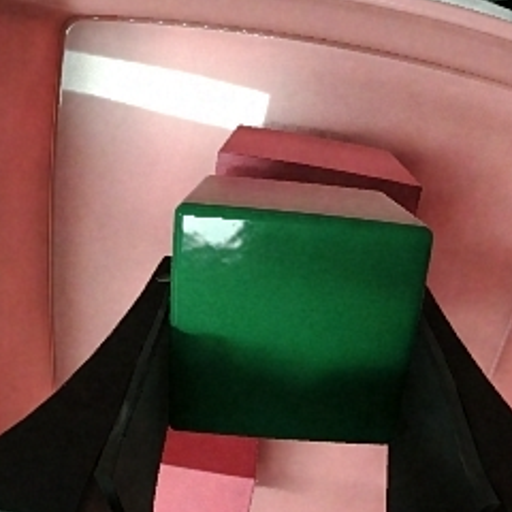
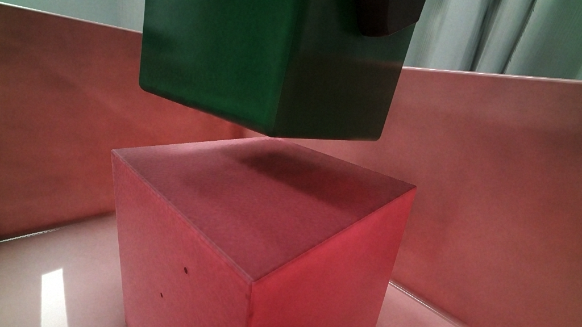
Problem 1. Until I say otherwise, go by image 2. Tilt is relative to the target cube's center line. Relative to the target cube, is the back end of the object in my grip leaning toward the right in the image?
Yes
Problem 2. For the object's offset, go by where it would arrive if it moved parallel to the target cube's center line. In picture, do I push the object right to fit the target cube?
Yes
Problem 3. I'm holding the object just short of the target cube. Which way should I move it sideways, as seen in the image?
Right.
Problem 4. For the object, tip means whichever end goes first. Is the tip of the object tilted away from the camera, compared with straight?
No
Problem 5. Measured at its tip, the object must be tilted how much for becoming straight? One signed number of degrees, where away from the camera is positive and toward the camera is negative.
+3°
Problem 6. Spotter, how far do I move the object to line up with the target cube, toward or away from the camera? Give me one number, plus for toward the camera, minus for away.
+5.5 mm
